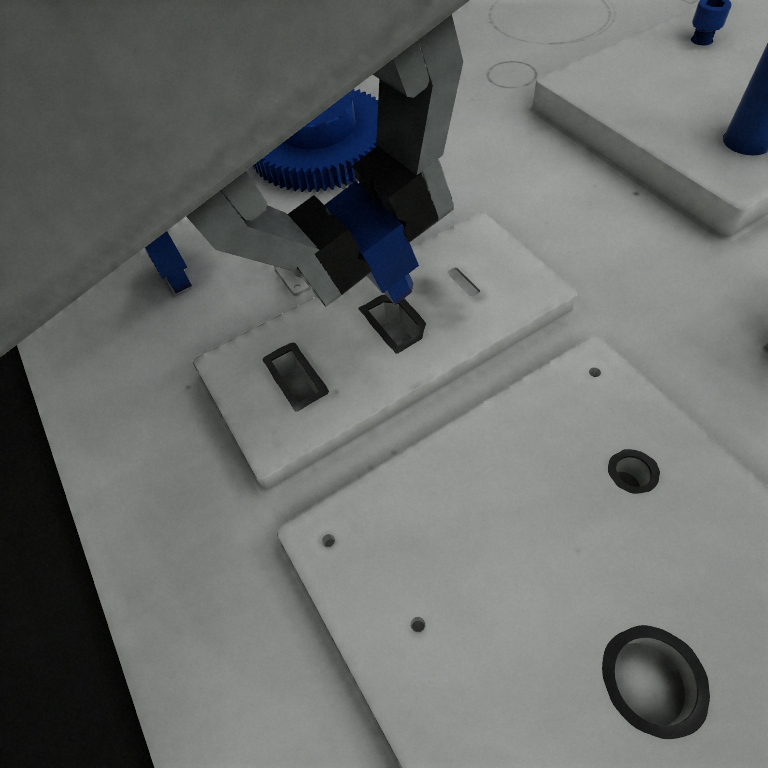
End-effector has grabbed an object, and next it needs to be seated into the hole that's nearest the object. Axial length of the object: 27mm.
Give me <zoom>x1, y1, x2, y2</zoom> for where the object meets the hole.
<zoom>230, 130, 490, 390</zoom>
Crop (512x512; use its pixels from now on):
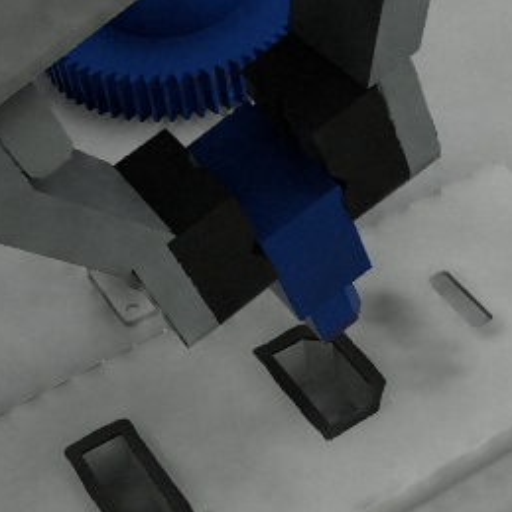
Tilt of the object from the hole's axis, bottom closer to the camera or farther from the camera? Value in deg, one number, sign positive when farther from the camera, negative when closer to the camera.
6
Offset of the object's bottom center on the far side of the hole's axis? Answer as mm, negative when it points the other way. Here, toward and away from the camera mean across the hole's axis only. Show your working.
Bottom at [315, 293], hole at [325, 374]
Gap along the axis ≈ 23.1 mm
Pushed straight in, it lands at [325, 393]
Its miss has a component of 18.8 px closer to the camera
Scale that way ≈ 4.78 px/mm
Offset = 18.8 / 4.78 = 3.9 mm
=> -3.9
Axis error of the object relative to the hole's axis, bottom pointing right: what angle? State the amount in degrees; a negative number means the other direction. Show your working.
Bottom at [315, 293]
20 mm back along its center line: [271, 205]
If it were straight, that would be at [304, 186]
The difference has a component of 34.7 px left
At about 7.69 px/mm, that's 34.7 / 7.69 = 4.5 mm
Its back end leans asin(4.5 / 20) = 13° that way, so its bottom points right
=> 13
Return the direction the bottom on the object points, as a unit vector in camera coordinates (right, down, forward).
[0.29, 0.42, 0.86]
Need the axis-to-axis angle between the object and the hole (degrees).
14 degrees
